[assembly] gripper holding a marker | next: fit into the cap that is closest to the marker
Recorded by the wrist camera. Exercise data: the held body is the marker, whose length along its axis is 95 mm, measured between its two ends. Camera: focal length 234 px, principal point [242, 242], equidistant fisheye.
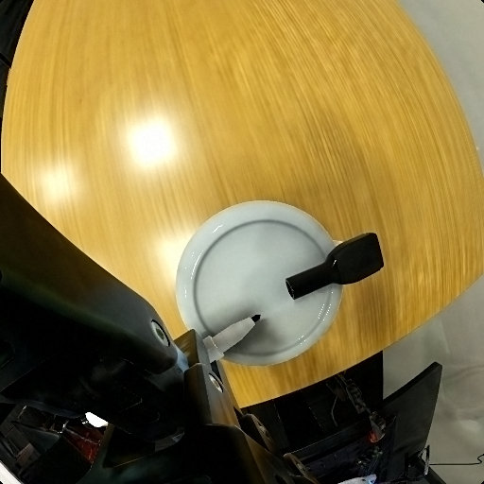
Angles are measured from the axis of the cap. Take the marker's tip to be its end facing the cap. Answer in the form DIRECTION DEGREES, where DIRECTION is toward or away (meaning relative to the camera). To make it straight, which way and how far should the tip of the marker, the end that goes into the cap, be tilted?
toward 5.6
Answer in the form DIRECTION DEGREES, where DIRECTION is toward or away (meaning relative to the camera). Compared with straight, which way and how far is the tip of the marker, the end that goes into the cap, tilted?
away 5.6
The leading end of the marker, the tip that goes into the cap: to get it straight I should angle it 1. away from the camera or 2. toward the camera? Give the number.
2
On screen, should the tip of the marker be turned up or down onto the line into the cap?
down
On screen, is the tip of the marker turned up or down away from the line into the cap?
up
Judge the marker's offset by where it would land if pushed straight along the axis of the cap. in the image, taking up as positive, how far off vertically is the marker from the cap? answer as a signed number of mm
-5.2 mm
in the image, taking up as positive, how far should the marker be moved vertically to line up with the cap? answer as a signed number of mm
+5.2 mm
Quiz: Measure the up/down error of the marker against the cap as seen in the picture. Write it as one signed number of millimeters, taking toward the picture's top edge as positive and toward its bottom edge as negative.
-5.2 mm
